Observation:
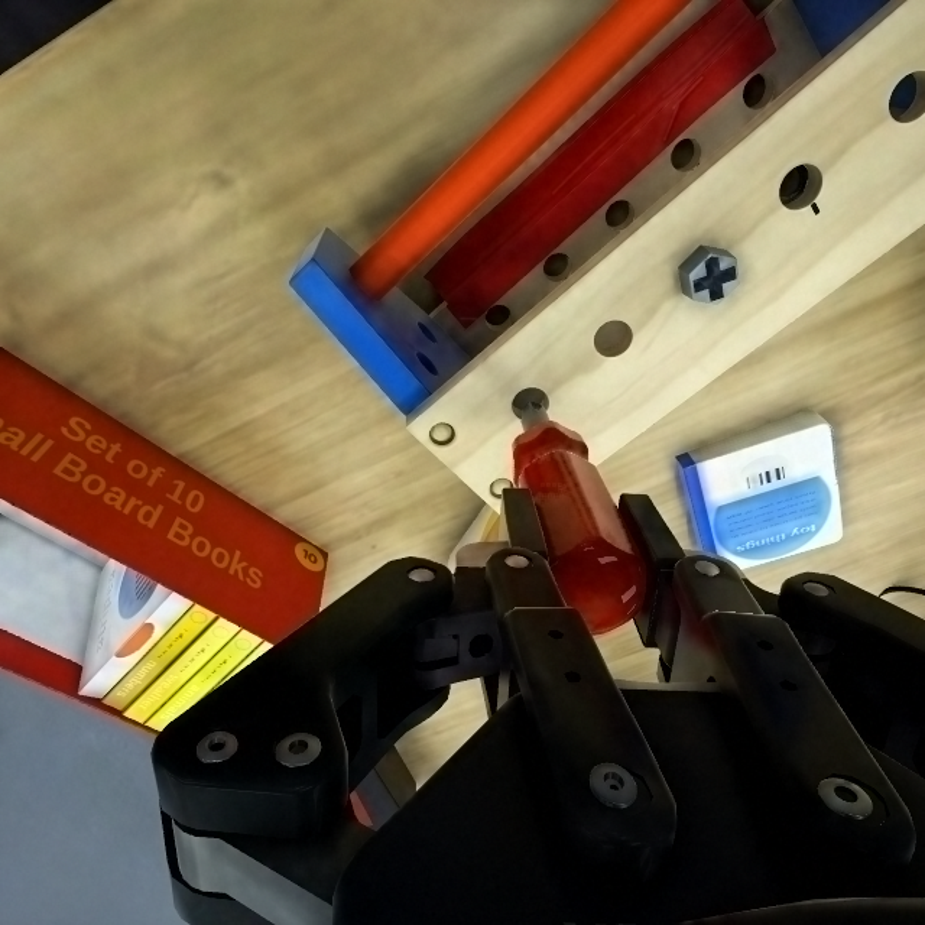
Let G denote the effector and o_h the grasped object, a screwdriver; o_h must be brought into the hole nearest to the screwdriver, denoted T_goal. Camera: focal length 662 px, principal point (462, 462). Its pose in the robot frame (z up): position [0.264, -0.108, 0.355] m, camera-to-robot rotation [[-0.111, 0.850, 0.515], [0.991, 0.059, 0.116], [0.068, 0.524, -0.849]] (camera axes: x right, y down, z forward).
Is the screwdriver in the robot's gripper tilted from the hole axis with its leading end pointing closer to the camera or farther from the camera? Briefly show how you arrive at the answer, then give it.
Leading end at (530, 406)
50 mm back along its center line: (546, 453)
If it were straight, that would be at (553, 474)
The difference has a component of 20.7 px closer to the camera
At about 2.53 px/mm, that's 20.7 / 2.53 = 8.2 mm
Its tail end leans asin(8.2 / 50) = 9° that way, so its leading end points farther from the camera
So: farther
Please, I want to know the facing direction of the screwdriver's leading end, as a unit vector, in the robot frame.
[0.15, 0.07, -0.99]
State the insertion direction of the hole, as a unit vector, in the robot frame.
[0.00, 0.00, -1.00]
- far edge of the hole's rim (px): (535, 419)
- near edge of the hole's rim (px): (525, 389)
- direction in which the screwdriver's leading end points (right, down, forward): [-0.01, -0.39, 0.92]
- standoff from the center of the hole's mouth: 2.4 mm
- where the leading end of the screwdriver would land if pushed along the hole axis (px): (529, 403)
